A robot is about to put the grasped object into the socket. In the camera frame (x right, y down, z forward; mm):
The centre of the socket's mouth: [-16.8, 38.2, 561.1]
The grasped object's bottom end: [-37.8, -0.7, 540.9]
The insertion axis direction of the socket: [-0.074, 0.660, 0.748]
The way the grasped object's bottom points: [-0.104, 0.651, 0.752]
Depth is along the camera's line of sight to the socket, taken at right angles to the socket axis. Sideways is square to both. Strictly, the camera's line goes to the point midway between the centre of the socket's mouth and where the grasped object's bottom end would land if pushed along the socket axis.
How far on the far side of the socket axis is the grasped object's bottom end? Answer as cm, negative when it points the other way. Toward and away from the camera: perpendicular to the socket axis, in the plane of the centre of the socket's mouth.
1.56
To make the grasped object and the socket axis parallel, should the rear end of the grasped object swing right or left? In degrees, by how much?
left, 2 deg
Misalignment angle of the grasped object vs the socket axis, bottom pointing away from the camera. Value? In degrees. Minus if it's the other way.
1
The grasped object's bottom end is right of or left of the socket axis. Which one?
left
